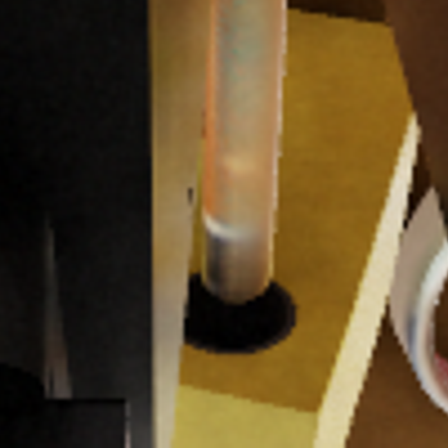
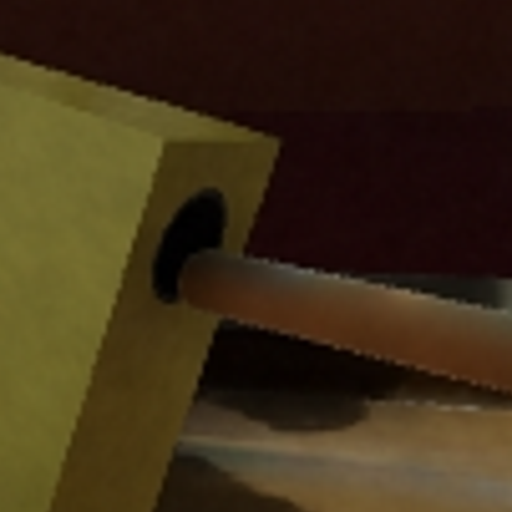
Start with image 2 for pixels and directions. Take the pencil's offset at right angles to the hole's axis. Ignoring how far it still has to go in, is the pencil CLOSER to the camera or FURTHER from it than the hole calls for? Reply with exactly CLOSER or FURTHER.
FURTHER

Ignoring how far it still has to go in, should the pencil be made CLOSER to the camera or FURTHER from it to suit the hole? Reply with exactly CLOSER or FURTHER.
CLOSER

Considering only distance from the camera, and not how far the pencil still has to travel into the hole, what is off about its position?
It is too far from the camera

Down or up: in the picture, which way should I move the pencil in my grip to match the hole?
up

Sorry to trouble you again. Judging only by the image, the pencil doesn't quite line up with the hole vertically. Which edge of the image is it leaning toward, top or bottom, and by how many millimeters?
Bottom, 3 mm

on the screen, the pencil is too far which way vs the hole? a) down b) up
a

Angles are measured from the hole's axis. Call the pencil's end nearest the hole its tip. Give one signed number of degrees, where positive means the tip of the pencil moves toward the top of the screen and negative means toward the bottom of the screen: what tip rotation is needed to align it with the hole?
9
